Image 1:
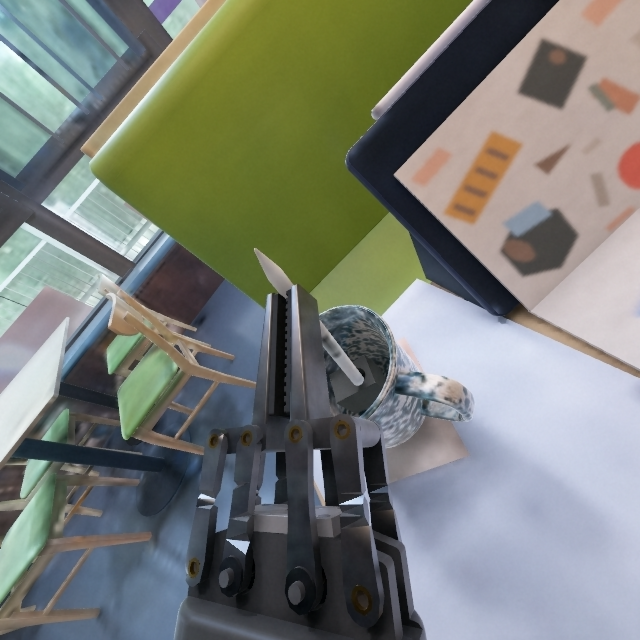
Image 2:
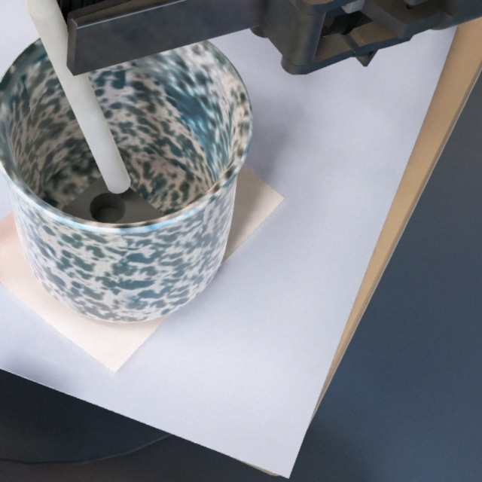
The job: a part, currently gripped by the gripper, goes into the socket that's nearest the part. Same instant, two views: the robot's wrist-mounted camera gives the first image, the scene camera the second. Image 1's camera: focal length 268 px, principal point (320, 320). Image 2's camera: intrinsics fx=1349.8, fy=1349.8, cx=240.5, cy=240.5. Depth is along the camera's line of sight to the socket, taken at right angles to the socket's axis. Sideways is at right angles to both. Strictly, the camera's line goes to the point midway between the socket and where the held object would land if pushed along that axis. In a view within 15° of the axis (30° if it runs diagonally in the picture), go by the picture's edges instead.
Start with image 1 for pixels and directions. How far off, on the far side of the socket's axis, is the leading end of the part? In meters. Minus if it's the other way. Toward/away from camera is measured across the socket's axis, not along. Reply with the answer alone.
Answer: -0.008
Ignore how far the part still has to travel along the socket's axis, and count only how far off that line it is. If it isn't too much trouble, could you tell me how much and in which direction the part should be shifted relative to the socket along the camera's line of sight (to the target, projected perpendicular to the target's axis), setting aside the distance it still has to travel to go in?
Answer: 8 mm away from the camera
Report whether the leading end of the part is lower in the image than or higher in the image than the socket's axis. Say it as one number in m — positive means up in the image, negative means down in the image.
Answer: -0.003
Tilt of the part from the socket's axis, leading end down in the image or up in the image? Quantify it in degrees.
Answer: down, 10 deg
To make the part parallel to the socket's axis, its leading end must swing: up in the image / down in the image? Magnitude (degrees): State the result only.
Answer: up, 10 deg
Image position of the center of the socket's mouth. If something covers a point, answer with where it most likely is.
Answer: (357, 376)
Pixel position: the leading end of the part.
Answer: (359, 381)
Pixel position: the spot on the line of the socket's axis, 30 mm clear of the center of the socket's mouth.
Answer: (339, 362)
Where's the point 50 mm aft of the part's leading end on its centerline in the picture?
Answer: (329, 343)
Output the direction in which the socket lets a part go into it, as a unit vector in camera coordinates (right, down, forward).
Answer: [0.56, 0.49, 0.67]
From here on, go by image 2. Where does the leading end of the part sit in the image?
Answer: (119, 185)
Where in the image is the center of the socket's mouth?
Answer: (107, 208)
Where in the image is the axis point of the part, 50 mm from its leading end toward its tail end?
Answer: (89, 114)
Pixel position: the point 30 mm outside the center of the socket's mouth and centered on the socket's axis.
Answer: (105, 165)
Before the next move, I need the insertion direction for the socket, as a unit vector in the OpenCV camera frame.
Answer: [-0.06, 0.48, 0.87]
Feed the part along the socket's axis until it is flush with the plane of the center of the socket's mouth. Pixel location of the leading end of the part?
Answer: (120, 192)
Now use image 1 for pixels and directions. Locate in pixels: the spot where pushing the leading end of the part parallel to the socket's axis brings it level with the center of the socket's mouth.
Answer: (362, 383)
